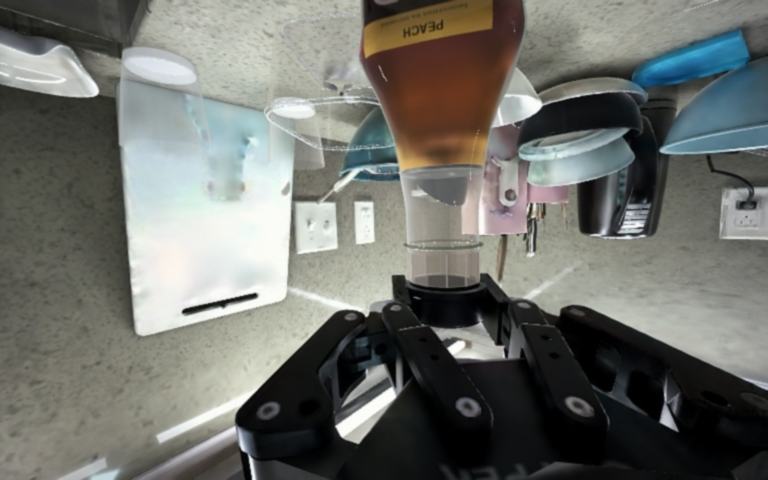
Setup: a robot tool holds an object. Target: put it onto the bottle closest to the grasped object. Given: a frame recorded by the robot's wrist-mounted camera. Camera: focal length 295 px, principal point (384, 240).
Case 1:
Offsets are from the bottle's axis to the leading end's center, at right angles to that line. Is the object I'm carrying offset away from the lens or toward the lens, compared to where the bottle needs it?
It's offset away from the lens.
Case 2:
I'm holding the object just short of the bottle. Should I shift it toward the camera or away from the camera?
I should shift it toward the camera.
